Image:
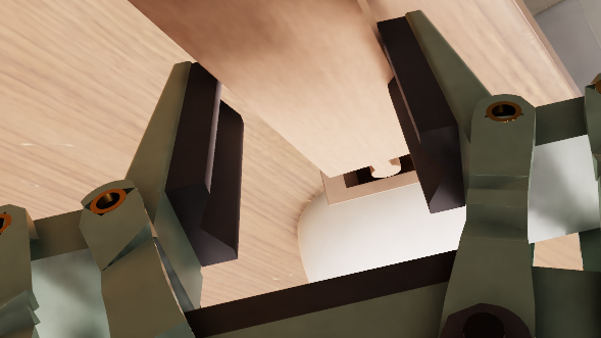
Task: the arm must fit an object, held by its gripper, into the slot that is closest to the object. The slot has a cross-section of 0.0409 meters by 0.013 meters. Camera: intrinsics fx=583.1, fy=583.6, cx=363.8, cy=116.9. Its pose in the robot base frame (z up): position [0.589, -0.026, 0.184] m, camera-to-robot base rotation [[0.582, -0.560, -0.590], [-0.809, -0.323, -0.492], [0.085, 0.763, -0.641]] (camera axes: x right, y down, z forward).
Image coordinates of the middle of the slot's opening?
(390, 159)

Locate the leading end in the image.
(386, 163)

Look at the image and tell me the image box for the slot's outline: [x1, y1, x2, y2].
[338, 130, 444, 188]

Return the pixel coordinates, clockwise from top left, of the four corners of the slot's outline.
(338, 157), (435, 130), (444, 162), (346, 188)

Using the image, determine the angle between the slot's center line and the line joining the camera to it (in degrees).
10

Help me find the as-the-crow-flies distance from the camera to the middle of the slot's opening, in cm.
23.3 cm

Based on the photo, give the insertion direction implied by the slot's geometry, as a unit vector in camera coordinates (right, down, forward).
[0.22, 0.07, 0.97]

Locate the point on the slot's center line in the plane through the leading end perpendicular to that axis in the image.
(388, 159)

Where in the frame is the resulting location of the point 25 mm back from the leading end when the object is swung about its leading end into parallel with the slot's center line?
(373, 164)

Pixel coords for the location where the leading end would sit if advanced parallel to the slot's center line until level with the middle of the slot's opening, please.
(388, 163)

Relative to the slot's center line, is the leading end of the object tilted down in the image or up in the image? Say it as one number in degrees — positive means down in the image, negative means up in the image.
18

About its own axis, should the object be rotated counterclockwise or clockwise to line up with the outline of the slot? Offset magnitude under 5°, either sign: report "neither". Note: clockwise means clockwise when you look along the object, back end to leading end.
neither

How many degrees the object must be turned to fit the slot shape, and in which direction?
2° clockwise

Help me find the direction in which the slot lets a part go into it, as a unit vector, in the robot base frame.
[-0.48, -0.68, -0.55]

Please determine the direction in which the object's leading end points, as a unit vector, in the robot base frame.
[-0.58, -0.77, -0.27]

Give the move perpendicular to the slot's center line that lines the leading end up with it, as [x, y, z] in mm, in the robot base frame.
[1.2, 0.0, -1.0]

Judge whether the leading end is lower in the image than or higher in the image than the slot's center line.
lower

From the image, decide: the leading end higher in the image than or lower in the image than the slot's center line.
lower

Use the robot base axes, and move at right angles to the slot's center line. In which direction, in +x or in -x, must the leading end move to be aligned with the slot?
+x
